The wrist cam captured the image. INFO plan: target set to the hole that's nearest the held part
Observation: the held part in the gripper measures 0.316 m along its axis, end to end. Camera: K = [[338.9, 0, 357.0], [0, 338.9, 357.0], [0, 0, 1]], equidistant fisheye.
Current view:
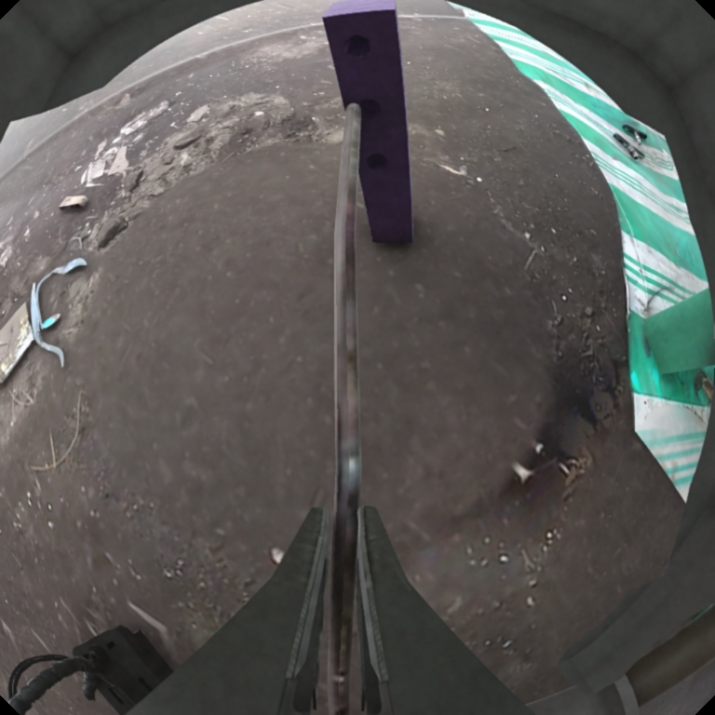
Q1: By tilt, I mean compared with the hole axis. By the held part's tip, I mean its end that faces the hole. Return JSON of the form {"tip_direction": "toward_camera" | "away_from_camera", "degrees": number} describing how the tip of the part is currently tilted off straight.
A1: {"tip_direction": "toward_camera", "degrees": 5}
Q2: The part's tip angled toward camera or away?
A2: toward
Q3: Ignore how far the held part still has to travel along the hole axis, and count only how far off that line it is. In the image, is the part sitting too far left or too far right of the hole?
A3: Left
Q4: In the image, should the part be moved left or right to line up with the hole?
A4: Right
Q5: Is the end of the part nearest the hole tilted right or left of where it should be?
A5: left
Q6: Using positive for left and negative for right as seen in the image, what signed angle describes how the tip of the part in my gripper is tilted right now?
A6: 4°
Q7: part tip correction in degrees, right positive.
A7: 4
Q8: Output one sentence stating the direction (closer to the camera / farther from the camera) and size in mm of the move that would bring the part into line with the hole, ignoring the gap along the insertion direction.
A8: Move it 1 mm farther from the camera.
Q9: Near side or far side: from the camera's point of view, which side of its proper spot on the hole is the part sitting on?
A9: Near side
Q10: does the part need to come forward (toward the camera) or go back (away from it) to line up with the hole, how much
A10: back, 1 mm
